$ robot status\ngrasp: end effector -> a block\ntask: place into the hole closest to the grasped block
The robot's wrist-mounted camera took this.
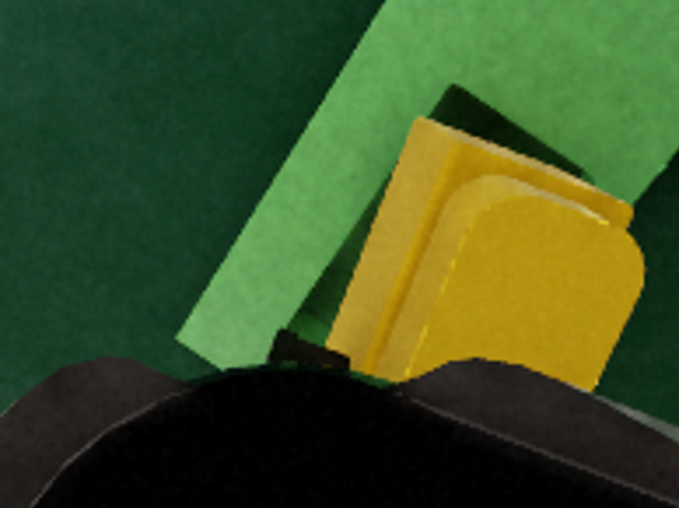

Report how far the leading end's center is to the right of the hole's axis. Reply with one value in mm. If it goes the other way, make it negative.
0.7
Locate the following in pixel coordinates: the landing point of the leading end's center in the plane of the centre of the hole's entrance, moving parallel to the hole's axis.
[431, 273]
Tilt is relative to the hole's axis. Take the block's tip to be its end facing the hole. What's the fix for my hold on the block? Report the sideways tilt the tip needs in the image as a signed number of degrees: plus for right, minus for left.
13°
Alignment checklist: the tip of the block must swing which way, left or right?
right
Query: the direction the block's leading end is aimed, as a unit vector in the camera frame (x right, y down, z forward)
[-0.06, -0.26, 0.96]
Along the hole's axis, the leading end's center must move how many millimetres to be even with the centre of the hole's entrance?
Unclear at this size: about 0 to 12 mm. A closer look would help.
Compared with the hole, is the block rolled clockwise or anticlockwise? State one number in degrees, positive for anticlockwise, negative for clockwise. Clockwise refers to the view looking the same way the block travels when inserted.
12
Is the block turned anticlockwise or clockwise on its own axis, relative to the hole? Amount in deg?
anticlockwise, 12 degrees
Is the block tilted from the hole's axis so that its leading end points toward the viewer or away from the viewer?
away
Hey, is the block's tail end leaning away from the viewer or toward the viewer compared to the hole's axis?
toward
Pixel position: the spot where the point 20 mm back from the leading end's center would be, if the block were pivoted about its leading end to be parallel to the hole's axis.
[420, 318]
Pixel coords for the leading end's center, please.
[428, 284]
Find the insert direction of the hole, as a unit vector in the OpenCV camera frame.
[0.18, -0.27, 0.95]
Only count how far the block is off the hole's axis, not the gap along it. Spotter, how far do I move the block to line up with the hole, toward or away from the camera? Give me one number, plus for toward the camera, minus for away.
+2.7 mm
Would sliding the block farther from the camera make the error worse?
Yes
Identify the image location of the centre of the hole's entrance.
[430, 260]
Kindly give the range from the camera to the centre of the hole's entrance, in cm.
17.5 cm
